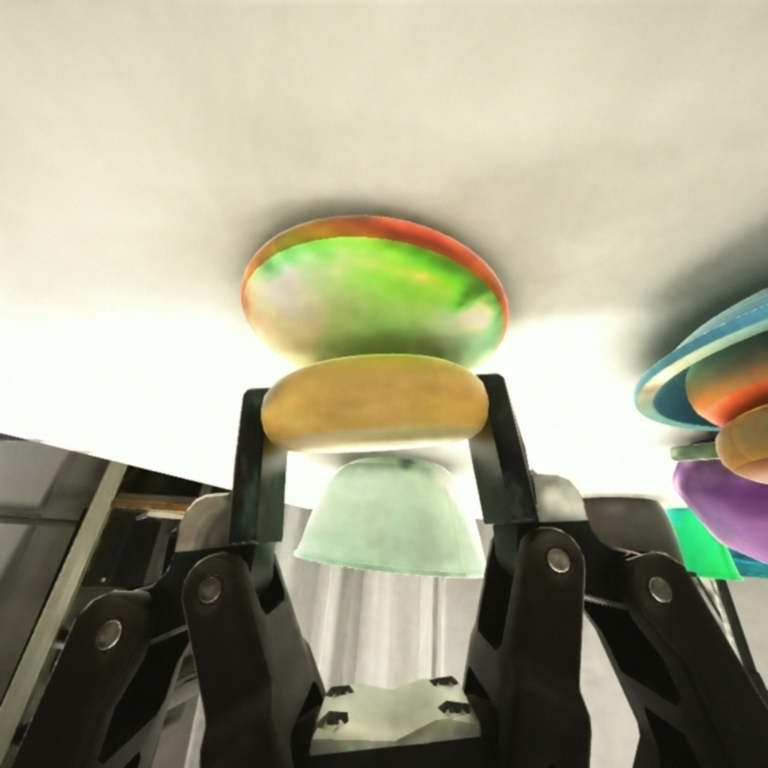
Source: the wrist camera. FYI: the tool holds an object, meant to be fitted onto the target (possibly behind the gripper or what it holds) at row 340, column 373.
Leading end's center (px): (375, 381)
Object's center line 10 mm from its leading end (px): (377, 415)
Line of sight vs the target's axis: 57°
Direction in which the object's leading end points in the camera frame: [-0.07, -0.97, 0.23]
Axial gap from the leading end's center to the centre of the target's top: 10.0 mm
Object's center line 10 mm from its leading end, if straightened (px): (372, 413)
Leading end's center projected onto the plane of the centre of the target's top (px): (377, 352)

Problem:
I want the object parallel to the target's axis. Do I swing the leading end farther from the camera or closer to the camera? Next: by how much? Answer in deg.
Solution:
12° farther

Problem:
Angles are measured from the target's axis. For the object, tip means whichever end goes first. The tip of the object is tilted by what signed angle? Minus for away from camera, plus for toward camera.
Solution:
+12°

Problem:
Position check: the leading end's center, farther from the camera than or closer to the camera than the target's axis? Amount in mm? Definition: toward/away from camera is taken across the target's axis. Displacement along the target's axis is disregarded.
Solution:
6.4 mm farther

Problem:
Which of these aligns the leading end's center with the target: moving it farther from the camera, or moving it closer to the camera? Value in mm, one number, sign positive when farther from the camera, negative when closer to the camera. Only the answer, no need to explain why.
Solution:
-6.4

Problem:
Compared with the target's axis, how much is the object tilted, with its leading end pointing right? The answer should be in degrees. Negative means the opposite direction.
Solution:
-9

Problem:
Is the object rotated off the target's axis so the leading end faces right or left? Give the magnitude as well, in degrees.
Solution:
9° left
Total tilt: 14°
